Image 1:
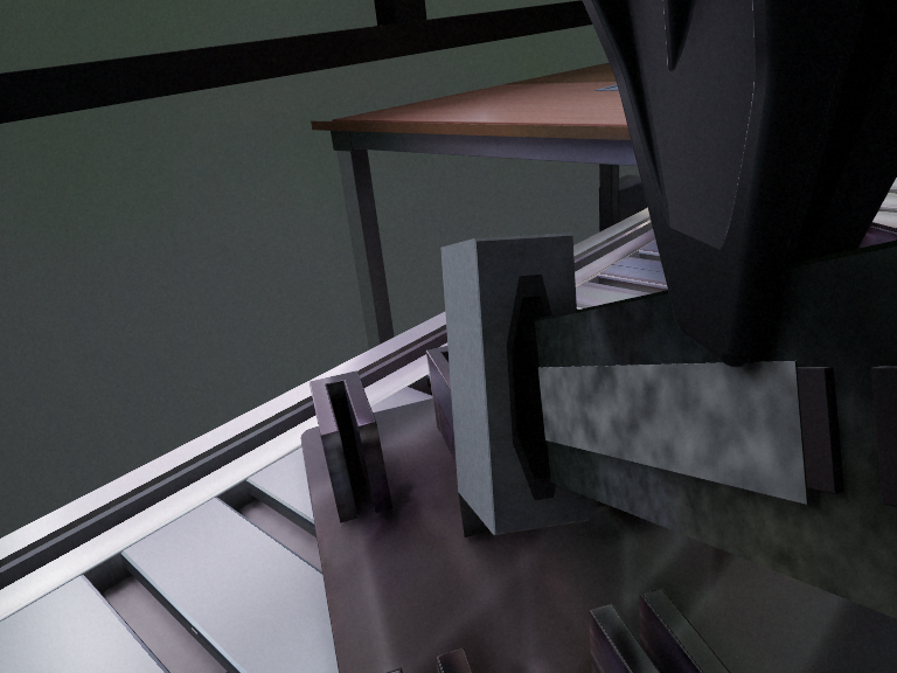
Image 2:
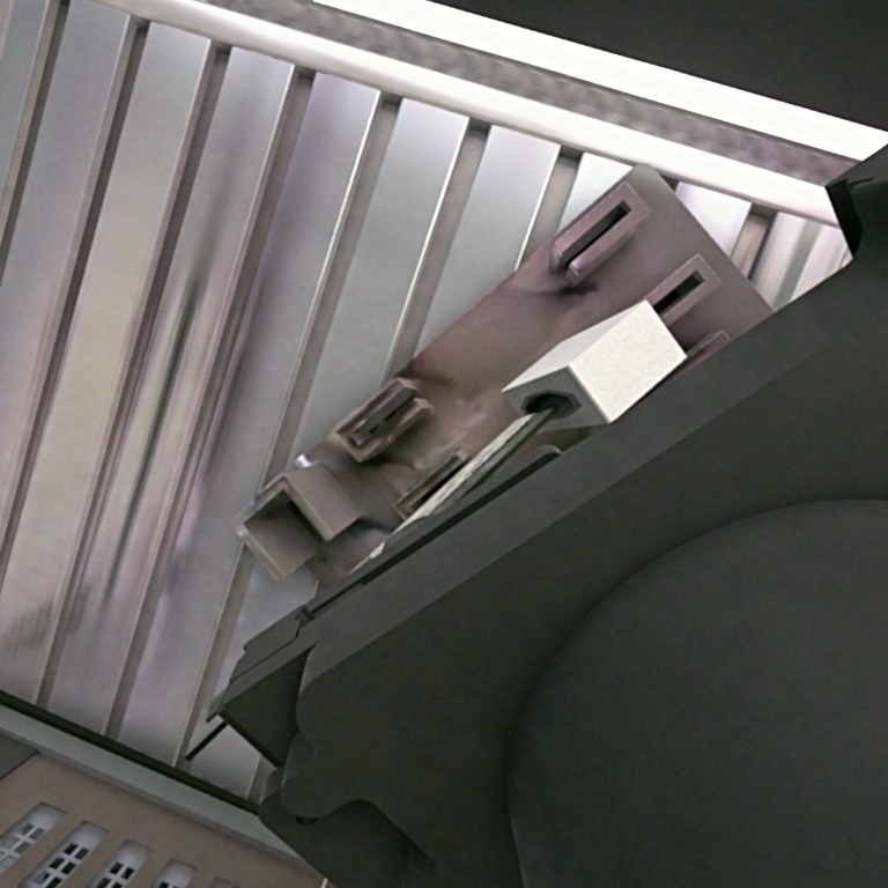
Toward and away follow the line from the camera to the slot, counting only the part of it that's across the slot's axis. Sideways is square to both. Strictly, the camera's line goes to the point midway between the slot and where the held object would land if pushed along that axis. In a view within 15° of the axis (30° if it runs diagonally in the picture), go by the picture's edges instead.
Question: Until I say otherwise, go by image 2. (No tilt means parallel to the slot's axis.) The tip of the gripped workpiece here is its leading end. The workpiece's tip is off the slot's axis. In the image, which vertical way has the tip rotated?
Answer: Up
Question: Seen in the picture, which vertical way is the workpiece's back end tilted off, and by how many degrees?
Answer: Down, 2.7°
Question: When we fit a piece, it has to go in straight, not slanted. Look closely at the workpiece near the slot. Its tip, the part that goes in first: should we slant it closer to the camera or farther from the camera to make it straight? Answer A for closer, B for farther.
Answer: A
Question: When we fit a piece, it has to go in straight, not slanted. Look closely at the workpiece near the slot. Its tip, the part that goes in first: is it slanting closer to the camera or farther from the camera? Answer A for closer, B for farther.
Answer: B
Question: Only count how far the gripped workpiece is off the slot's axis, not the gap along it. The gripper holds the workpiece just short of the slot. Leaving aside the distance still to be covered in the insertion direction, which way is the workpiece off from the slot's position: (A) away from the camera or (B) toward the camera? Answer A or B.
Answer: A
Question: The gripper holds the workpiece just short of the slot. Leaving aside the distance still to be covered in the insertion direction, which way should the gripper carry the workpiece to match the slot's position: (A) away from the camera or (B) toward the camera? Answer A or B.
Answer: B
